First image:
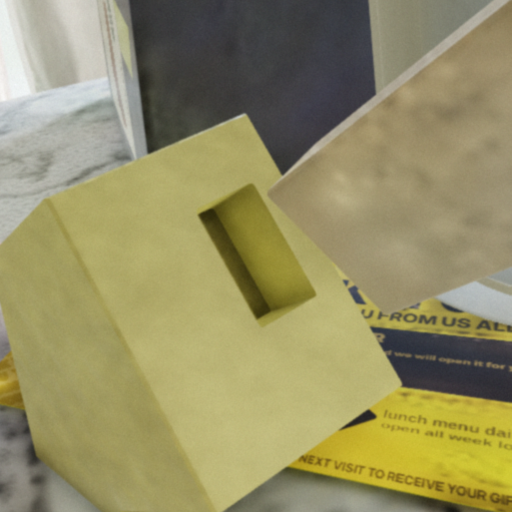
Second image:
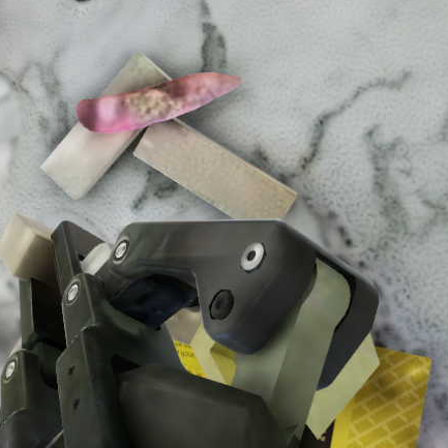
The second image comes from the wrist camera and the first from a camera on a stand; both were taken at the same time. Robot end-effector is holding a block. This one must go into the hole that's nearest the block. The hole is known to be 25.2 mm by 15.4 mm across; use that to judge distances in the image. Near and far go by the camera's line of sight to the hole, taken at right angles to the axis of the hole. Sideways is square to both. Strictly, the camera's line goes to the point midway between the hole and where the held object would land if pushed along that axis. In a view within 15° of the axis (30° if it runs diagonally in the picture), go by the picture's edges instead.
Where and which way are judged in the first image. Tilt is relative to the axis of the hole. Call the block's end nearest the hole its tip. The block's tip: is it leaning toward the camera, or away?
away
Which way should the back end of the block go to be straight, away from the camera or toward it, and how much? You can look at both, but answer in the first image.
Away from the camera, 3 degrees.
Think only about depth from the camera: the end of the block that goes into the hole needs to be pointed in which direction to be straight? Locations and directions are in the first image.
Toward the camera
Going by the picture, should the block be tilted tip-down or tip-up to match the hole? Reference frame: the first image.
tip-up
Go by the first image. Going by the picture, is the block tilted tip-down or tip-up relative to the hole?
tip-down
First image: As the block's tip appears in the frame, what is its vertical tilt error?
Tip tilted down
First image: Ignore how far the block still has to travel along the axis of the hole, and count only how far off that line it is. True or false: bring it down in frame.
False
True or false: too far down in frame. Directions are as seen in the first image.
True
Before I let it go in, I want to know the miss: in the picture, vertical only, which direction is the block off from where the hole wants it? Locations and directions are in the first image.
Down
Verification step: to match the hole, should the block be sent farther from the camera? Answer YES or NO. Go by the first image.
YES
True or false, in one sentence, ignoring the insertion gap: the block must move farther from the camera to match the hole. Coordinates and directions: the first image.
True, it must move farther from the camera.
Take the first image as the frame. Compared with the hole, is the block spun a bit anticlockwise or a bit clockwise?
anticlockwise
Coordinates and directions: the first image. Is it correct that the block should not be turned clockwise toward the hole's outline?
No
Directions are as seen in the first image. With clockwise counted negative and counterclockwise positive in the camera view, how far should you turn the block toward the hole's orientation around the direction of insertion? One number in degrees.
-14°
